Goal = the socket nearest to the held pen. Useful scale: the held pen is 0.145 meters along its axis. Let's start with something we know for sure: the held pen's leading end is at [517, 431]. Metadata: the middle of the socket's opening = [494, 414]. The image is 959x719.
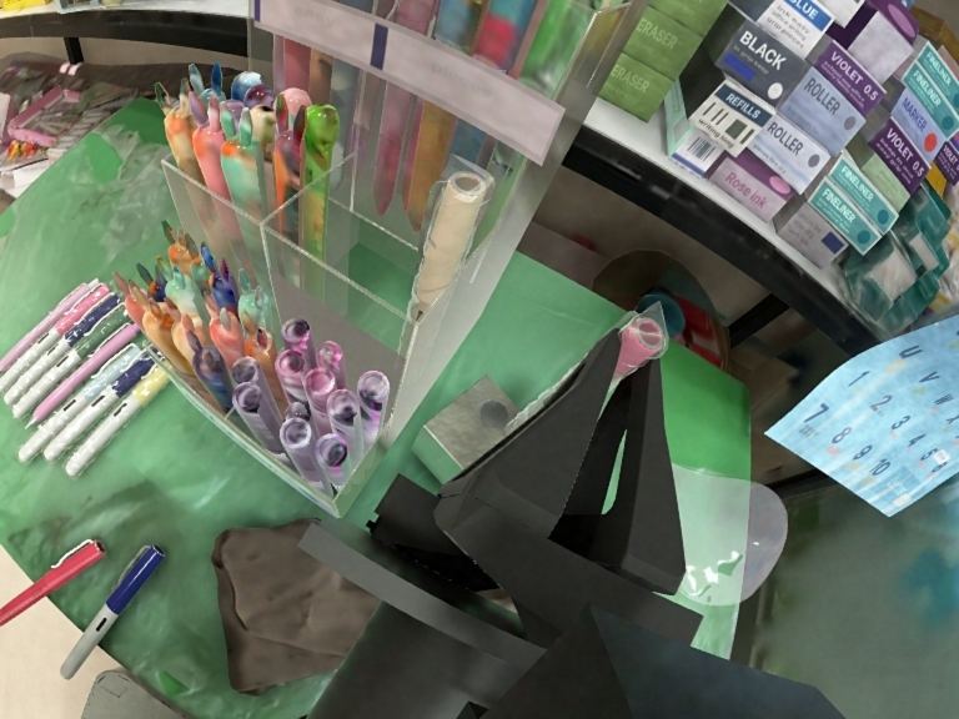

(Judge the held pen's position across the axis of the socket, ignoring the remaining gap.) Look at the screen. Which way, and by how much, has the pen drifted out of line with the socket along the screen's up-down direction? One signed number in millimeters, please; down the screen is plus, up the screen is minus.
+10.3 mm
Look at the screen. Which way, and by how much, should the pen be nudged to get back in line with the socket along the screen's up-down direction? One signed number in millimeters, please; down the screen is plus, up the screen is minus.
-10.3 mm
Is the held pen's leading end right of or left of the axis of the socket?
right
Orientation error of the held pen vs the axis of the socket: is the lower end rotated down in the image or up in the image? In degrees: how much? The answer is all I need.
up, 4°
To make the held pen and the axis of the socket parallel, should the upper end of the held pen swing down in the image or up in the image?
up
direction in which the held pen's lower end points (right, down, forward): [-0.22, 0.37, 0.90]
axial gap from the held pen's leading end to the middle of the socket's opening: 0.16 cm
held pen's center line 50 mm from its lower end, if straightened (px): [552, 402]
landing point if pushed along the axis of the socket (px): [516, 432]
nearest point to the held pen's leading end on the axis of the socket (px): [495, 413]
